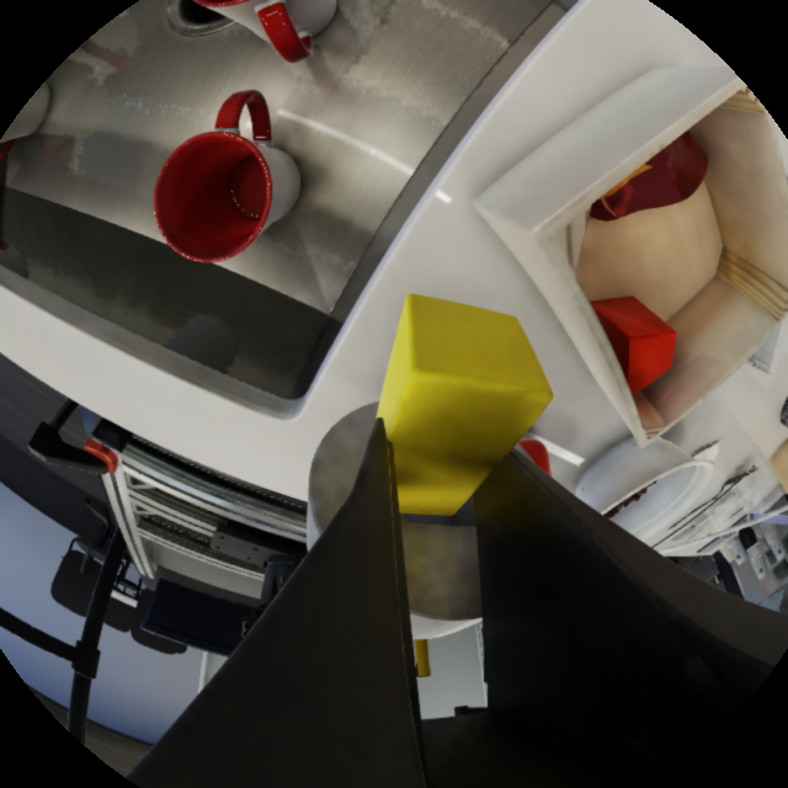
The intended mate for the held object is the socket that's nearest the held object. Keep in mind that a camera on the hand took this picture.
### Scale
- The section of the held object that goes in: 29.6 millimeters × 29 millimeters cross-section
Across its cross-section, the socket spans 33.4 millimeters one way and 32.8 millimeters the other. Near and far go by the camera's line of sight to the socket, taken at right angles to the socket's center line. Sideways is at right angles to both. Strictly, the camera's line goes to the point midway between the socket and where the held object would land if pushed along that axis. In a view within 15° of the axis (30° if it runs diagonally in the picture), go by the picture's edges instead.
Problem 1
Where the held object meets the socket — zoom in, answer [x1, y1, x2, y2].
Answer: [250, 270, 560, 580]
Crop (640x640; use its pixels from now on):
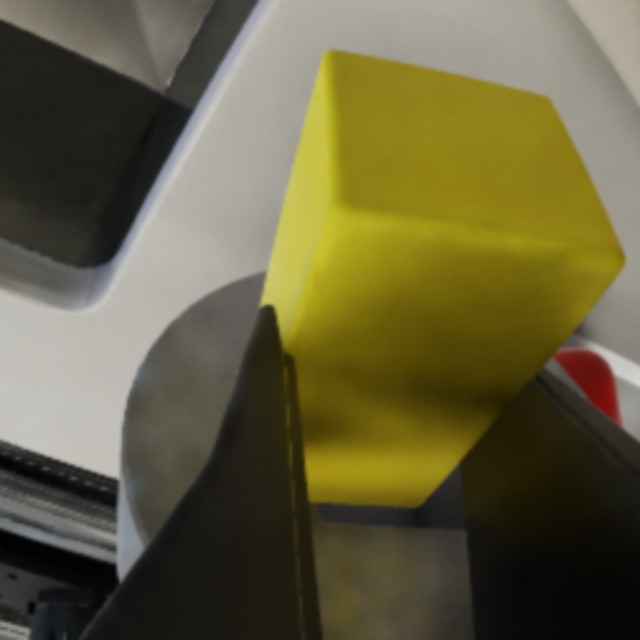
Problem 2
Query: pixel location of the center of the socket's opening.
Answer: (406, 446)
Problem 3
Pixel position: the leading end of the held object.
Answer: (332, 424)
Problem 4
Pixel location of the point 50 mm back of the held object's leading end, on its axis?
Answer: (434, 209)
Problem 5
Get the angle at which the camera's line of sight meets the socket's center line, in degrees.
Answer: 41°
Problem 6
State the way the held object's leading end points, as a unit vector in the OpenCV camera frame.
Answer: [-0.19, 0.66, 0.72]
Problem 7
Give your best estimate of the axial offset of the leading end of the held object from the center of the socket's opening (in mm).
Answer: 4.6 mm
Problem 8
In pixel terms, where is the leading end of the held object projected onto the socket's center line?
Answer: (415, 432)
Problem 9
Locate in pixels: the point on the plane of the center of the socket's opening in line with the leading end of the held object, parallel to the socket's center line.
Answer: (324, 440)
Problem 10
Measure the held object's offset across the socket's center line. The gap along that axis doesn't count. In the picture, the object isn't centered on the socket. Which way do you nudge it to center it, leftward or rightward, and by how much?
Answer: Rightward, 13.1 mm
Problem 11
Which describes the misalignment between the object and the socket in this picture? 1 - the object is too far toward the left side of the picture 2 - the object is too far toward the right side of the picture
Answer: 1
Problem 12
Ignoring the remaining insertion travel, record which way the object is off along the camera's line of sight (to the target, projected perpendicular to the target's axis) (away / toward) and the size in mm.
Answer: Toward, 7.4 mm
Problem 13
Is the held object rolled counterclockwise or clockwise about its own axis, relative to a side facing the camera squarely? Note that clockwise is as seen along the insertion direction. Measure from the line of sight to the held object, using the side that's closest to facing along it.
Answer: counterclockwise
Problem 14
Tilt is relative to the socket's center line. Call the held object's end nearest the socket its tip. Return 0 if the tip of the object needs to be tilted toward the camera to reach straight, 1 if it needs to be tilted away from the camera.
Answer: 0
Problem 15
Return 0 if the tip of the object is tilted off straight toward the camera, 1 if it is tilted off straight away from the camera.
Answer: 1
